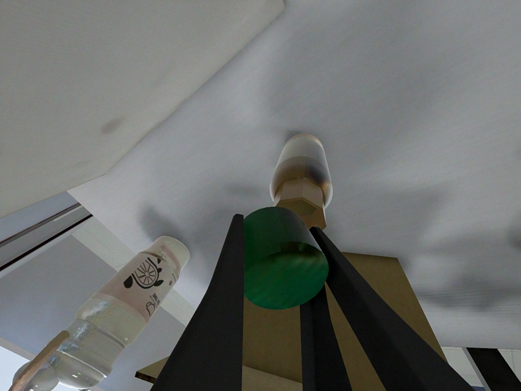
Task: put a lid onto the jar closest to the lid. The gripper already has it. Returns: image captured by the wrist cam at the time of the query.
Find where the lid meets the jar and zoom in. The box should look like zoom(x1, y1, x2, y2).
zoom(190, 160, 370, 340)
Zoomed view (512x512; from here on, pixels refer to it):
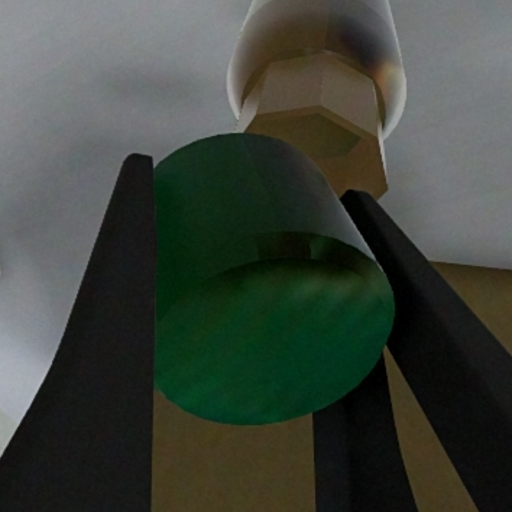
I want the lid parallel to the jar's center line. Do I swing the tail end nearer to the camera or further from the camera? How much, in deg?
Further, 8 degrees
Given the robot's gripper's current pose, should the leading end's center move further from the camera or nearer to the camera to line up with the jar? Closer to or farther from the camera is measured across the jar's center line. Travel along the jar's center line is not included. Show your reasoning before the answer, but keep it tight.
Leading end at x=233, y=220, jar at x=304, y=173
Gap along the axis ≈ 11.0 mm
Pushed straight on, it lands at x=245, y=175
Its miss has a component of 14.1 px further from the camera
Scale that way ≈ 4.54 px/mm
Offset = 14.1 / 4.54 = 3.1 mm
Answer: Nearer
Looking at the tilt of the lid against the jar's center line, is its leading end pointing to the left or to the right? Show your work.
Leading end at x=233, y=220
20 mm back along its center line: x=262, y=328
If it were straight, that would be at x=202, y=335
The difference has a component of 58.5 px to the right
At about 8.34 px/mm, that's 58.5 / 8.34 = 7.0 mm
Its tail end leans asin(7.0 / 20) = 20° that way, so its leading end points to the left
Answer: Left
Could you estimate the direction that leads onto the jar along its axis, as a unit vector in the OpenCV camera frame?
[0.24, -0.51, 0.82]
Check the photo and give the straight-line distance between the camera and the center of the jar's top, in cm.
8.7 cm
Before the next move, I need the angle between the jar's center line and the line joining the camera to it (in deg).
39 degrees
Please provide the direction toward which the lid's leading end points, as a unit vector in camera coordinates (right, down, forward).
[-0.12, -0.44, 0.89]
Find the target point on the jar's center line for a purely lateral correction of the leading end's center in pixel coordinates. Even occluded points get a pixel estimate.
x=299, y=220
